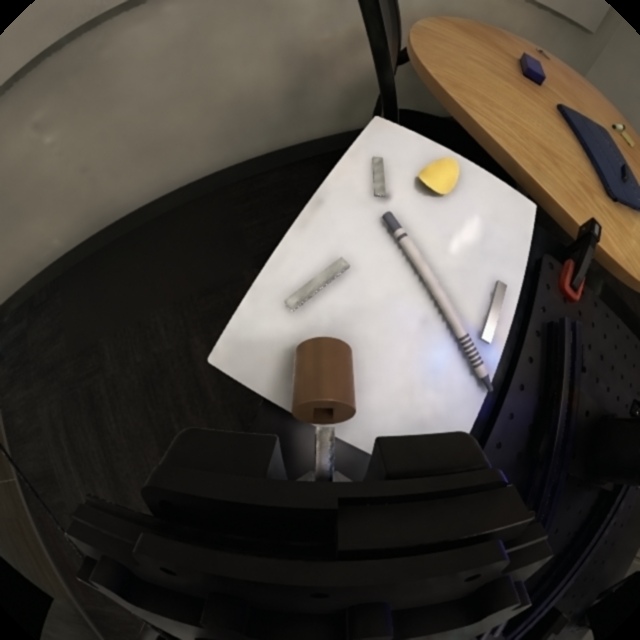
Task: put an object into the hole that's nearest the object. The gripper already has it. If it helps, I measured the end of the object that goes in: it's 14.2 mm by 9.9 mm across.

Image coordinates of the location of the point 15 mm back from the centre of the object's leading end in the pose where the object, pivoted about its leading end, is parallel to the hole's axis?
[324, 452]
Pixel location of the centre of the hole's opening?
[323, 413]
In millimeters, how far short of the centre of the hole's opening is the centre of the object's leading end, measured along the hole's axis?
9.1 mm
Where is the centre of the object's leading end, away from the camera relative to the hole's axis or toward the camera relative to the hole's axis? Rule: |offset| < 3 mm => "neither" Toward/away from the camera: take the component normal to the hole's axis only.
neither
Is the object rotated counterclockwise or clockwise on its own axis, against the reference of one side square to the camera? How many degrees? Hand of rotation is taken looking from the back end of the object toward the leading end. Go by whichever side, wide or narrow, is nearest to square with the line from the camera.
Clockwise, 3°
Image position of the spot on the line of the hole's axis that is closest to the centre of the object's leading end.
[323, 428]
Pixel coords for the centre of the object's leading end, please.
[324, 427]
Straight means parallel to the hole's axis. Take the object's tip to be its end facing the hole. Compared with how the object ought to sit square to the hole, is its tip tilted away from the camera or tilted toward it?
Toward it
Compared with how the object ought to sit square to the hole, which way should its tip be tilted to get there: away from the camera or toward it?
Away from the camera
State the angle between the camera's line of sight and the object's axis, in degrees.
86°
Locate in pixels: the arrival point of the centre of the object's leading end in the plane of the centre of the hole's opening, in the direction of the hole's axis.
[324, 412]
